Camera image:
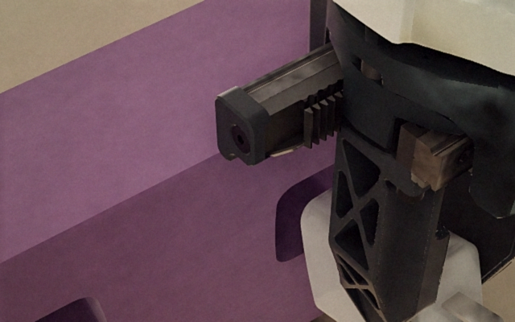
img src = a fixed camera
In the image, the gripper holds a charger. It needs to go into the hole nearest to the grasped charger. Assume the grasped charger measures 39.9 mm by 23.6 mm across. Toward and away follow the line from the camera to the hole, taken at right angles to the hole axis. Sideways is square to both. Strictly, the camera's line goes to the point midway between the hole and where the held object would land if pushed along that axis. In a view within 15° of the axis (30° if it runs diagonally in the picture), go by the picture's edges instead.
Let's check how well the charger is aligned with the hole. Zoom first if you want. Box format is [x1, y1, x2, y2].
[240, 72, 490, 322]
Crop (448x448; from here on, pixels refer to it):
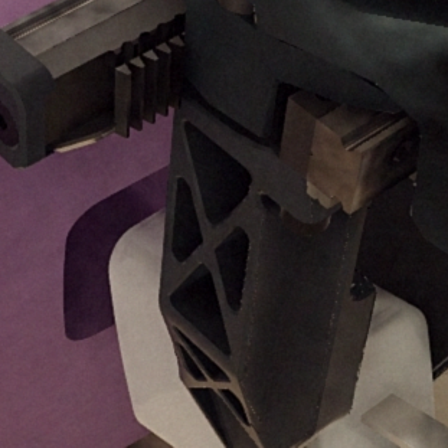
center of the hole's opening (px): [133, 252]
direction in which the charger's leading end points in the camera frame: [-0.60, -0.36, 0.72]
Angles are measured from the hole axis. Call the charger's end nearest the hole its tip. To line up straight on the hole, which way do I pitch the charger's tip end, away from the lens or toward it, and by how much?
Toward the lens, 20°
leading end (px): [173, 309]
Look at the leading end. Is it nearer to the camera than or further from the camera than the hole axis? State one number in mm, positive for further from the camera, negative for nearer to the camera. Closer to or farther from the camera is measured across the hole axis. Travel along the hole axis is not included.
4.1
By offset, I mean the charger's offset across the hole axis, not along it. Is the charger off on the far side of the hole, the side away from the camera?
Yes
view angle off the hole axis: 66°
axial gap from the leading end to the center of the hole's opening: 10.4 mm
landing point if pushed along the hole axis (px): [138, 261]
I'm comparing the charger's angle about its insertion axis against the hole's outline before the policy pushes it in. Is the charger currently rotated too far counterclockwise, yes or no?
No.
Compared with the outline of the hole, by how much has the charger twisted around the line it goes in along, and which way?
Clockwise, 6°.
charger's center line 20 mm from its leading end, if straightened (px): [245, 406]
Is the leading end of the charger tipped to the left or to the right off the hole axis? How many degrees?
16° left
